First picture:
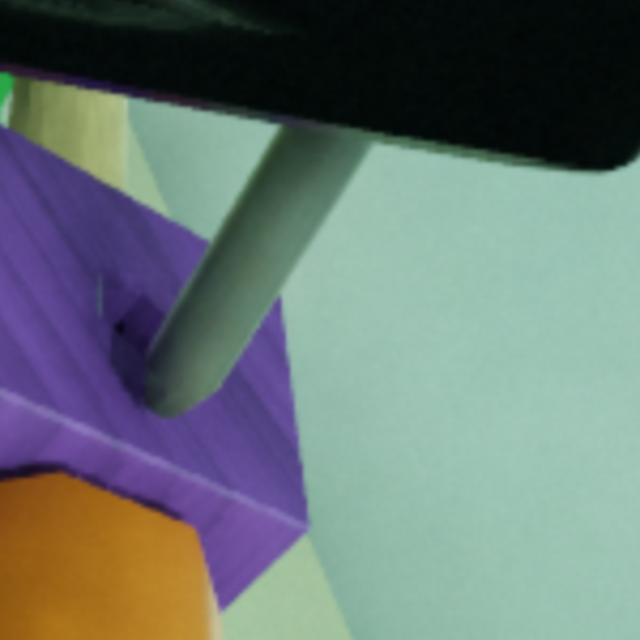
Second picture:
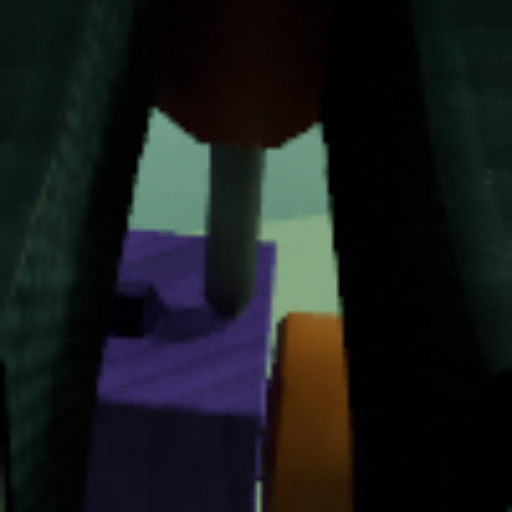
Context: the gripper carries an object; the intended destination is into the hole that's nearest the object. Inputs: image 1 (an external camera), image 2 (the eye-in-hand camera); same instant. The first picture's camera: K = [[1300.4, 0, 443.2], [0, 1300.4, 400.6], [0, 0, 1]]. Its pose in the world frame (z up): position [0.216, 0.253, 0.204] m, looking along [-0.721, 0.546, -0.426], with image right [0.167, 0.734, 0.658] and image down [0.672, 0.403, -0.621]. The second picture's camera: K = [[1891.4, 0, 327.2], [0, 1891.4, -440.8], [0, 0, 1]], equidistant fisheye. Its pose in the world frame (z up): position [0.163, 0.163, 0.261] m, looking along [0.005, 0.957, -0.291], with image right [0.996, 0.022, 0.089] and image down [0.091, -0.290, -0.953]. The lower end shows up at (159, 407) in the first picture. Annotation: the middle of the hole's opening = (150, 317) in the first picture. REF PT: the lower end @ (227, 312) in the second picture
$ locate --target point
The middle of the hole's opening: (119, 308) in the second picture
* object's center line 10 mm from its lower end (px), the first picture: (241, 274)
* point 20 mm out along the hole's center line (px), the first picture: (360, 74)
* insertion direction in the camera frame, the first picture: [-0.66, 0.62, 0.43]
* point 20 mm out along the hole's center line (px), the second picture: (129, 102)
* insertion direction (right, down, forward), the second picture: [-0.09, 0.95, 0.29]
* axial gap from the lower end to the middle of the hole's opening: 0.6 mm
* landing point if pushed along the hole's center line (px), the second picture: (226, 317)
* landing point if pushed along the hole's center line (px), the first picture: (153, 414)

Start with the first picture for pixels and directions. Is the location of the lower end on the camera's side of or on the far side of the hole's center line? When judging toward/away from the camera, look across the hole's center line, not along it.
camera's side

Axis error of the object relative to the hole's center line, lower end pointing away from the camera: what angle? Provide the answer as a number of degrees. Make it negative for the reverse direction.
4

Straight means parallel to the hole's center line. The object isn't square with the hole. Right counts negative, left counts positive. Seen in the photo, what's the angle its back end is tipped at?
9°

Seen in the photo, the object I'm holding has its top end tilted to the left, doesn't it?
Yes

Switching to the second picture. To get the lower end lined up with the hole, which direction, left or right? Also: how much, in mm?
left, 8.5 mm

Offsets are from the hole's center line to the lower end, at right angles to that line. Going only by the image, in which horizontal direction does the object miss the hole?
Rightward
